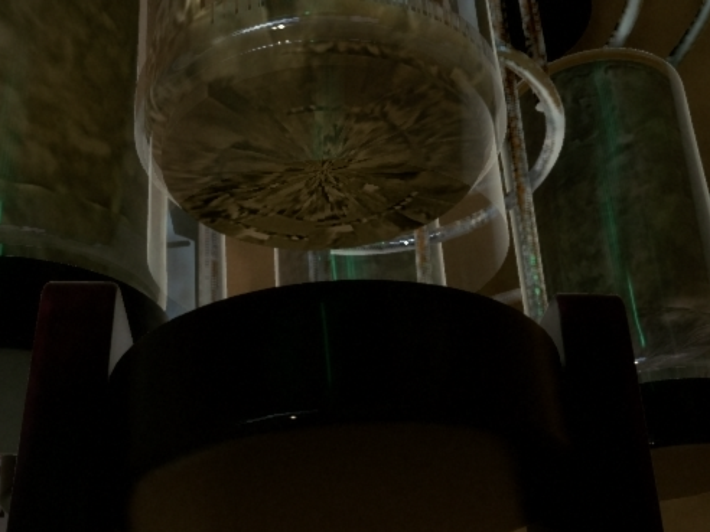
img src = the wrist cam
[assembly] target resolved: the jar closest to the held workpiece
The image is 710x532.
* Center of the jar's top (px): (323, 171)
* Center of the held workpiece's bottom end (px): (335, 393)
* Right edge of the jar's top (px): (484, 162)
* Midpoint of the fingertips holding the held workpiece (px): (335, 325)
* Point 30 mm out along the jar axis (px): (339, 416)
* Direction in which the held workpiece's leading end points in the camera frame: [-0.07, -0.89, 0.46]
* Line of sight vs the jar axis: 56°
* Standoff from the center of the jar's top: 28.2 mm
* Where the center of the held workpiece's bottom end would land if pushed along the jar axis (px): (321, 161)
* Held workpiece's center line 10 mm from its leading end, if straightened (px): (341, 488)
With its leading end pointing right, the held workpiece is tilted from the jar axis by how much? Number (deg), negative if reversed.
-1
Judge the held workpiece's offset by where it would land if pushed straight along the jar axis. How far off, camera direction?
2.1 mm too close to the camera.
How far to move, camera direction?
2.1 mm away from the camera.
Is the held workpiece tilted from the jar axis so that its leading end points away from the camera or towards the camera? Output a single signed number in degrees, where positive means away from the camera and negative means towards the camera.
4
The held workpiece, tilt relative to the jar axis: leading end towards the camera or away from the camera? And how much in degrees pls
4° away
